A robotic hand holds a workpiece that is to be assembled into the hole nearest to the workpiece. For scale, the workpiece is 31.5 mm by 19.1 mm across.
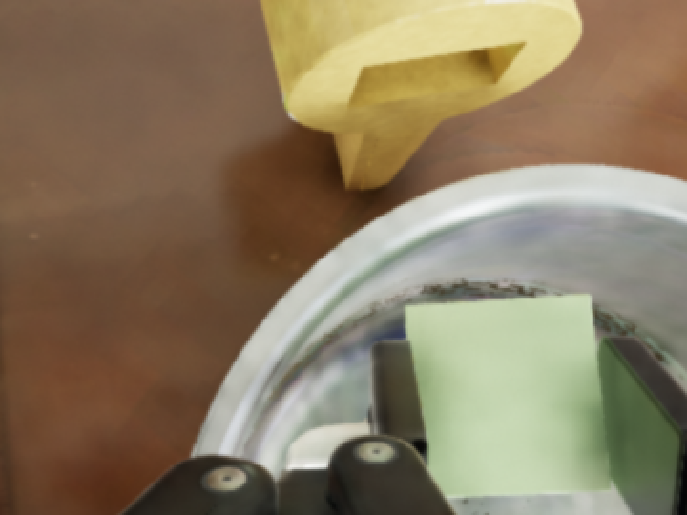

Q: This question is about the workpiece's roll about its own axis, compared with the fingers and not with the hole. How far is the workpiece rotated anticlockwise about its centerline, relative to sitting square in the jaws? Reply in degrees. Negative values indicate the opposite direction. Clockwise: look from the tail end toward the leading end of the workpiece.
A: +12
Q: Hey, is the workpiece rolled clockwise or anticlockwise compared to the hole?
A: Anticlockwise
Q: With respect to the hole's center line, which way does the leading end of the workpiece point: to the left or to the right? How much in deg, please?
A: Right, 11 degrees
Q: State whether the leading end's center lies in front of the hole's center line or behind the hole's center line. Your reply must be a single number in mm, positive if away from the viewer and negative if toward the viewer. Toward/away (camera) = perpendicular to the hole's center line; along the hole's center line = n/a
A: -3
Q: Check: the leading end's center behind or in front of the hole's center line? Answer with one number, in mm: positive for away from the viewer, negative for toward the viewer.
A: -3
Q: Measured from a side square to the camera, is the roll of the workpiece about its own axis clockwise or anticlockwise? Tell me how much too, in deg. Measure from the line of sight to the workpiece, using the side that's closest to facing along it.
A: Anticlockwise, 1 degree
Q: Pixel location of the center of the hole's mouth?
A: [433, 76]
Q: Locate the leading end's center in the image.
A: [497, 306]
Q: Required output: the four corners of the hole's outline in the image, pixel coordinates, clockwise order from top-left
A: [362, 66], [527, 41], [495, 83], [345, 108]
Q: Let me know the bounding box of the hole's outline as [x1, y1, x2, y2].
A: [345, 41, 527, 108]
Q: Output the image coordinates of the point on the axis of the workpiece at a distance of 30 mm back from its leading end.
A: [511, 481]
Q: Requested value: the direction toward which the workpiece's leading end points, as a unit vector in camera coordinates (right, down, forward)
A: [-0.04, -0.96, 0.27]
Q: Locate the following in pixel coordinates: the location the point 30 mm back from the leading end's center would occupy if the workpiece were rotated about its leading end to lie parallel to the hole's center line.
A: [544, 476]
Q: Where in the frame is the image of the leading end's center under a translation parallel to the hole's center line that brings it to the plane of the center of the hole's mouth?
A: [432, 71]
